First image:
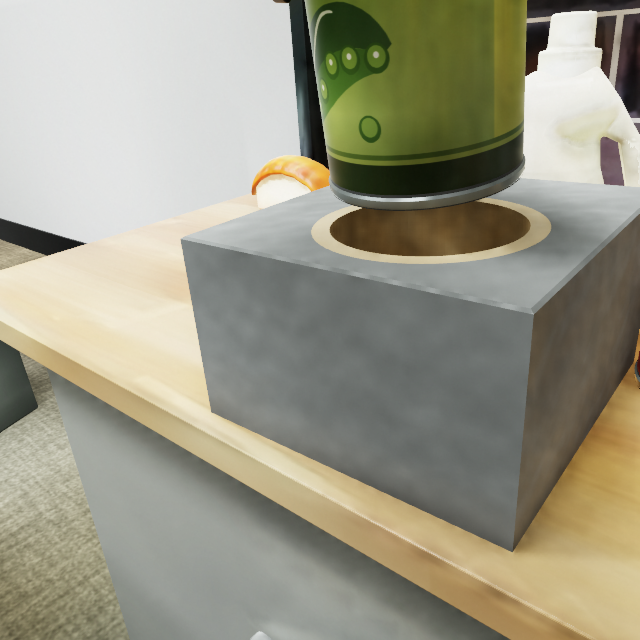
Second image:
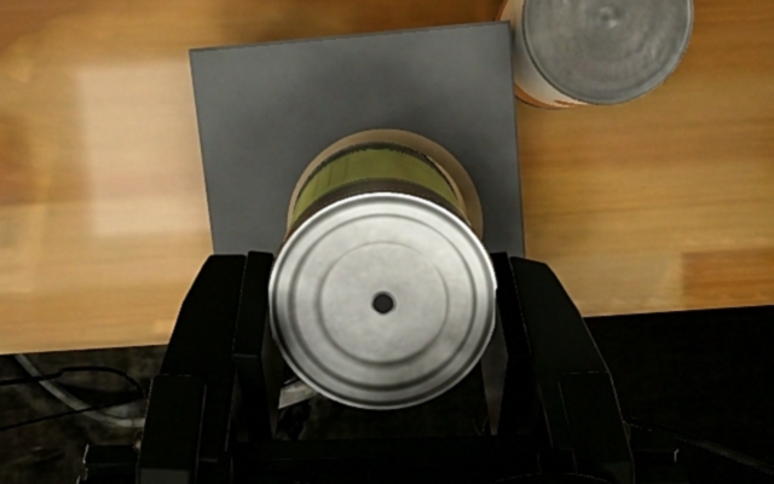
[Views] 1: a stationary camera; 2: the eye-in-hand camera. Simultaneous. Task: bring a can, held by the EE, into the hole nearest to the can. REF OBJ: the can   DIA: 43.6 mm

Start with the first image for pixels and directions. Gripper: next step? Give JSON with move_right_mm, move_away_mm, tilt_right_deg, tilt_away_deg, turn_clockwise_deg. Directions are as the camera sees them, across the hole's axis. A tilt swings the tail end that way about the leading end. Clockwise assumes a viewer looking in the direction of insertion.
{"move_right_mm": 0.7, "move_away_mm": -3.2, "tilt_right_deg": 4, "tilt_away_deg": 6, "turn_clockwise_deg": 0}
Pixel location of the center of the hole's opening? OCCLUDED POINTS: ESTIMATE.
[427, 223]
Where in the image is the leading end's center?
[424, 174]
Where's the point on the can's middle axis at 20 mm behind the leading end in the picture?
[418, 82]
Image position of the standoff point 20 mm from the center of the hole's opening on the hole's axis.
[427, 133]
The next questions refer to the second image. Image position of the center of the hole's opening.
[385, 227]
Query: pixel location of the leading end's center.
[376, 224]
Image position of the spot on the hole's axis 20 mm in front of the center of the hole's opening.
[386, 238]
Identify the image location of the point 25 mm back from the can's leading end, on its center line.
[378, 251]
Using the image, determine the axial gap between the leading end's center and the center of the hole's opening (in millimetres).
10.6
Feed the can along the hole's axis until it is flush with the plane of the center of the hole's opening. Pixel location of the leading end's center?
[376, 219]
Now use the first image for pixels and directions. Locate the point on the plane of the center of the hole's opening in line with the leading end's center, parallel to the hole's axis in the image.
[424, 219]
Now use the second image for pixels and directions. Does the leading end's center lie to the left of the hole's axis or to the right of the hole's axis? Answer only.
left
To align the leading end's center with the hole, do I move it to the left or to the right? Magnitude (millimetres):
2.4 mm right
